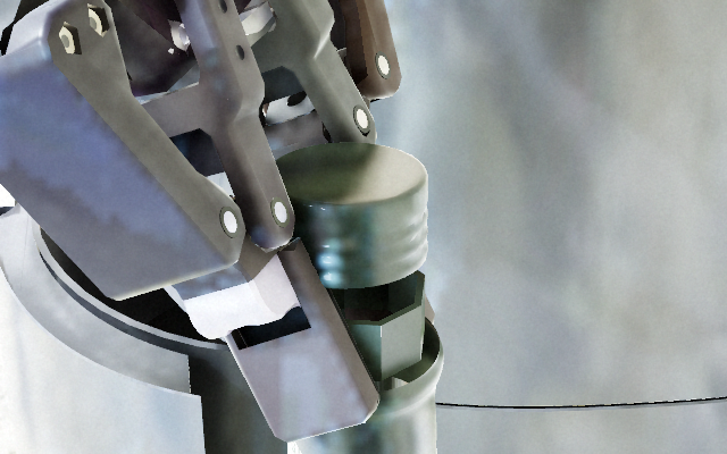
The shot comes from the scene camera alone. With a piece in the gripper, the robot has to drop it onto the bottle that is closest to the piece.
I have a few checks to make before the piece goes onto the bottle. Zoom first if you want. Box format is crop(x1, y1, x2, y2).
crop(190, 100, 490, 400)
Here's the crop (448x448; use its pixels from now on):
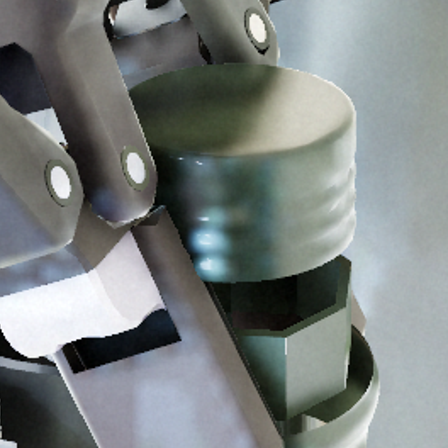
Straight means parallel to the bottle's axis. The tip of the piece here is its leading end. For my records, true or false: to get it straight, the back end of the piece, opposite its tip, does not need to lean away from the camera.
True
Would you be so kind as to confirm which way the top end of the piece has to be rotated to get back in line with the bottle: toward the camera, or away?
Toward
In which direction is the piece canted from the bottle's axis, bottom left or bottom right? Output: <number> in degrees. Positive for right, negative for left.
0
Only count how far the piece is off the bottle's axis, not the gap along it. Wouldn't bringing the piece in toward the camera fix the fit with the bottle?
Yes
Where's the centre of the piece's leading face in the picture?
(235, 229)
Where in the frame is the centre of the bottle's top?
(256, 279)
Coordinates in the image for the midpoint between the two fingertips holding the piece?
(257, 425)
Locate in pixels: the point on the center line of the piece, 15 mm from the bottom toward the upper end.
(233, 123)
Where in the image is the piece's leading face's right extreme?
(355, 227)
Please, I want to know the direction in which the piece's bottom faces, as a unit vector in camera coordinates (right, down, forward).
[0.01, 0.91, 0.42]
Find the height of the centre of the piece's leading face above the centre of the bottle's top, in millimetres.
5.1 mm
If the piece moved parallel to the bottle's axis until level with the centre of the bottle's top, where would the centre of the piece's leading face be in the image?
(235, 261)
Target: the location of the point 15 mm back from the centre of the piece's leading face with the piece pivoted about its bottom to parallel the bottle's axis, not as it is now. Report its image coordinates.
(234, 133)
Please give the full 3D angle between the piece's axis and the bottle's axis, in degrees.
10°
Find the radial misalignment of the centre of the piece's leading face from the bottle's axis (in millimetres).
4.7 mm
